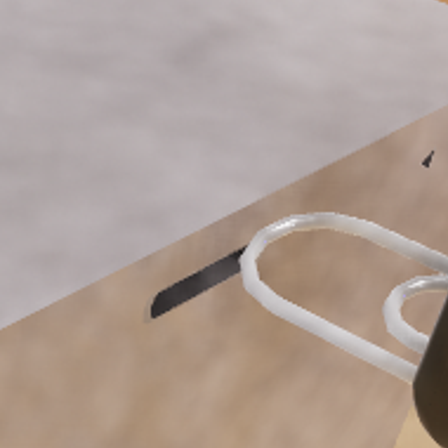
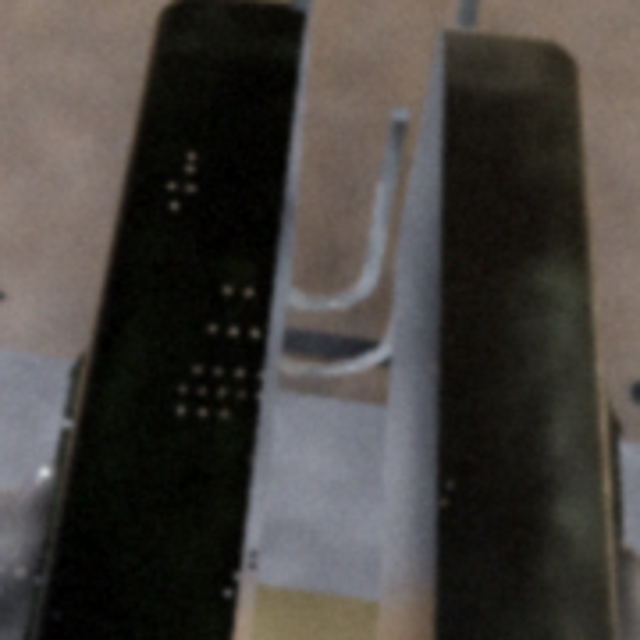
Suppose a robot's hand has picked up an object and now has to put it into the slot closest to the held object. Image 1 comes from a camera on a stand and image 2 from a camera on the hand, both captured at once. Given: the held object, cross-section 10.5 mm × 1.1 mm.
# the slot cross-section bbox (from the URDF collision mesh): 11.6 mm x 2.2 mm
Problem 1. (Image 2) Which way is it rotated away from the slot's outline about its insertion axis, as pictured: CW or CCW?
CCW
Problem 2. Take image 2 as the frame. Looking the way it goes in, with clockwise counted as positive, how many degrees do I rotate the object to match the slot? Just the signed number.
+12
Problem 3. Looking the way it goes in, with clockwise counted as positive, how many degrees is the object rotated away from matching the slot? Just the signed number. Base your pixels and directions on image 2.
-12
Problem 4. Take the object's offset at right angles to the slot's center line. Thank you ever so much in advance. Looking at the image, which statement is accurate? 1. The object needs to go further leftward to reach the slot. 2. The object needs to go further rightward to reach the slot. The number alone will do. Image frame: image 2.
2
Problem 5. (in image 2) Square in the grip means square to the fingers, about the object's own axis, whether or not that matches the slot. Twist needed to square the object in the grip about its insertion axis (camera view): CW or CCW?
CW
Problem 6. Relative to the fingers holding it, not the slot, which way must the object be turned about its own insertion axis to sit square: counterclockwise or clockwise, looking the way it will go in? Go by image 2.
Clockwise
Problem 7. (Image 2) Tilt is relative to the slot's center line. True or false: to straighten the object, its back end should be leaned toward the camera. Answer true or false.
false
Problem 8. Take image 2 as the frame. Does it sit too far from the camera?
No.
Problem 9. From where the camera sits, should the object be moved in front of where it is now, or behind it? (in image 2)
behind
